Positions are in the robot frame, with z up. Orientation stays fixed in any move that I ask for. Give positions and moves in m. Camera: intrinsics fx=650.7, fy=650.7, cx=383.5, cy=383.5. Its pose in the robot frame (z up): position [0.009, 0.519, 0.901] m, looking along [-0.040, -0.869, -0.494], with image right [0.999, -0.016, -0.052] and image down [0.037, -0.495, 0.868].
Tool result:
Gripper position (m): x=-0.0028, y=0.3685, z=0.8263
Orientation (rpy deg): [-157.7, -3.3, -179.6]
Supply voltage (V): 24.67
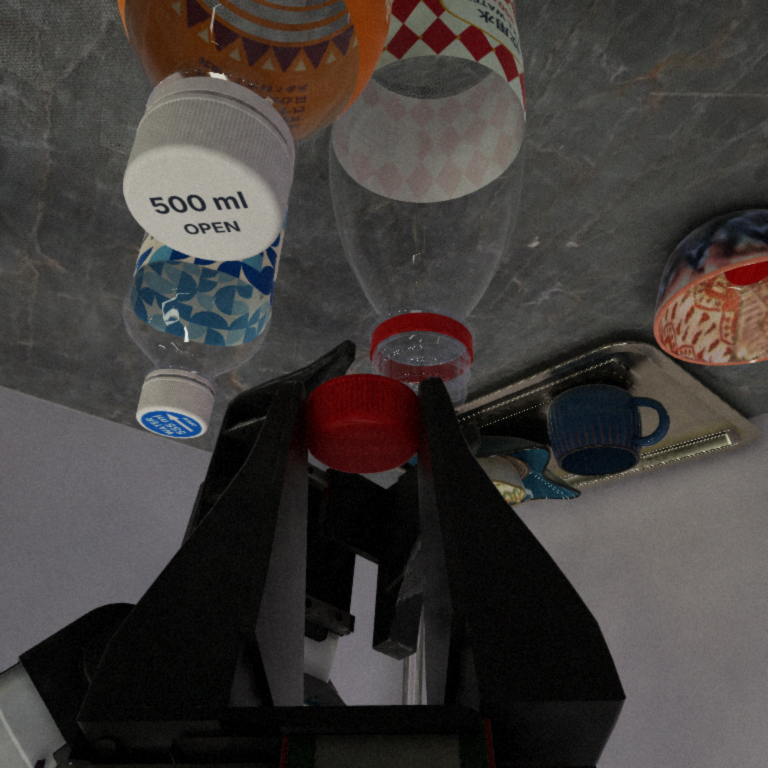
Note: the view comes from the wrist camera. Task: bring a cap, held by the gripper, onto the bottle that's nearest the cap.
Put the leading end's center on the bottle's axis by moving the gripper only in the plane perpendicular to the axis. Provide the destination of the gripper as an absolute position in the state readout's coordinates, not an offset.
x=0.0116, y=0.3647, z=0.8263
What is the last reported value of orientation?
[-157.7, -3.3, -179.6]
